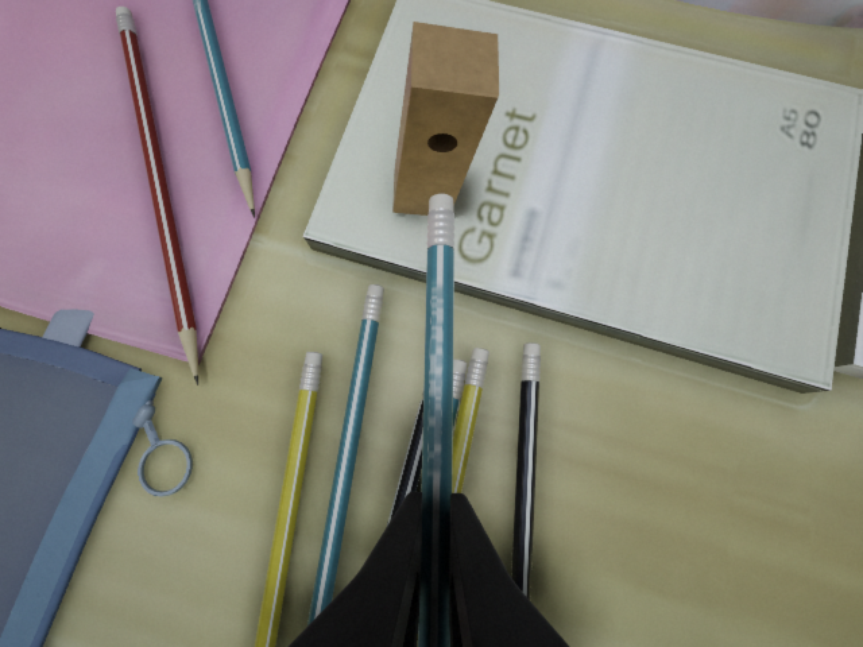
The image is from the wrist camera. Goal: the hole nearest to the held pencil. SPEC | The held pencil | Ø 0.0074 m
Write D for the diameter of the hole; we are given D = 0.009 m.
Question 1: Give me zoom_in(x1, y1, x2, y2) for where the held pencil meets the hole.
zoom_in(300, 70, 550, 320)
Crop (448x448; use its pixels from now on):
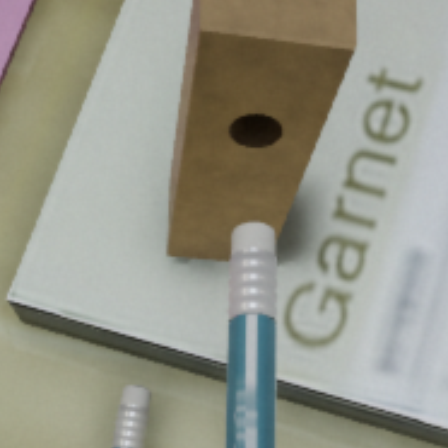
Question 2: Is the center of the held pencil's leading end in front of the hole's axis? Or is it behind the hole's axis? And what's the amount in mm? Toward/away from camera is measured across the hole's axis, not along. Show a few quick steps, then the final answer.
Leading end at (253, 230), hole at (255, 131)
Gap along the axis ≈ 21.8 mm
Pushed straight in, it lands at (255, 105)
Its miss has a component of 26.0 px toward the viewer
Scale that way ≈ 3.94 px/mm
Offset = 26.0 / 3.94 = 6.6 mm
=> in front, 6.6 mm
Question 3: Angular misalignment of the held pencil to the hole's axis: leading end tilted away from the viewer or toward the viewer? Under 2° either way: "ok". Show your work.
Leading end at (253, 230)
30 mm back along its center line: (250, 418)
If it were straight, that would be at (251, 419)
The difference has a component of 0.4 px toward the viewer
At about 1.94 px/mm, that's 0.4 / 1.94 = 0.2 mm
Its tail end leans asin(0.2 / 30) = 0° that way
=> ok
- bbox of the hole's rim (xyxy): [228, 114, 282, 147]
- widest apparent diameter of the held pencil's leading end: 43 px
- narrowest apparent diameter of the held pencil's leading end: 22 px
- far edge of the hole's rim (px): (255, 148)
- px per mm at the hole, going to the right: 6.0
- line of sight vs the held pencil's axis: 60°
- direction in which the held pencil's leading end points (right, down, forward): [0.02, -0.97, 0.24]
